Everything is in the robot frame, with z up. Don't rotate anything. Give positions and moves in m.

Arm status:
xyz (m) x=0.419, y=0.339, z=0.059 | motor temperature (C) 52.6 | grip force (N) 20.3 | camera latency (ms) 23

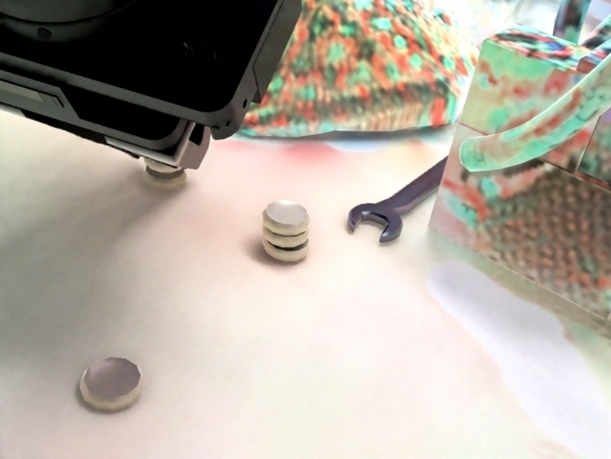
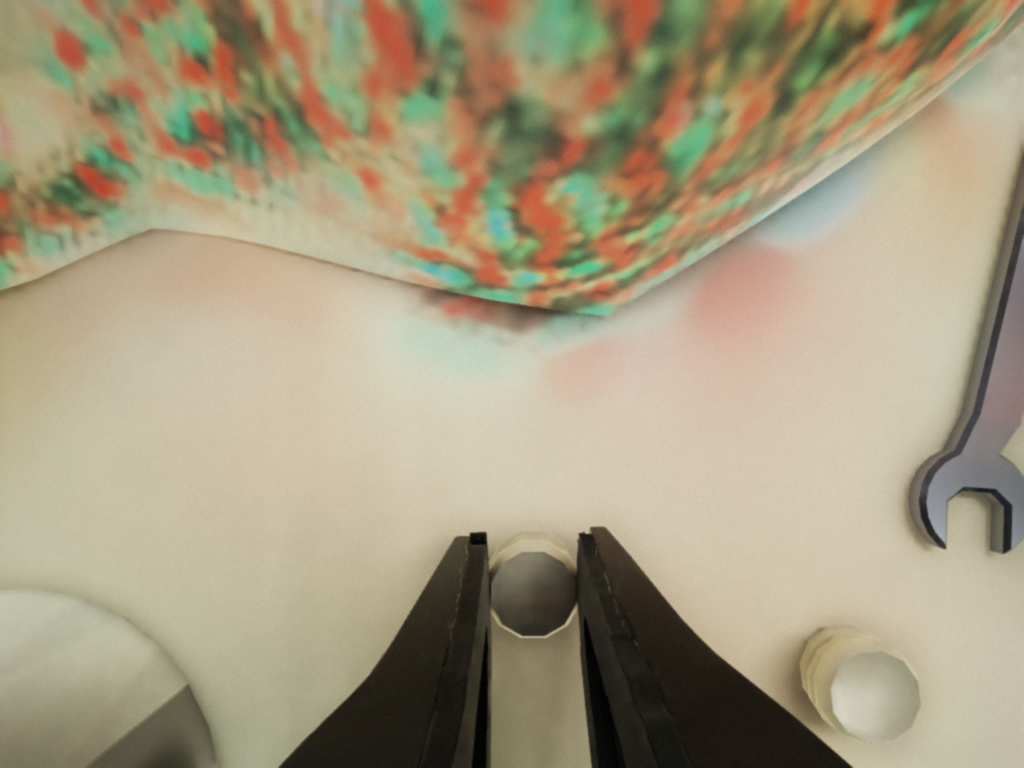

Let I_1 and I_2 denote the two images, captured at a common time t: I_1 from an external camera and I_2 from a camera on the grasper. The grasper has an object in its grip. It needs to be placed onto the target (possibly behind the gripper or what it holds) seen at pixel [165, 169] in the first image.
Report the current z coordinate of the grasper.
0.059 m
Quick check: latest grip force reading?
20.3 N
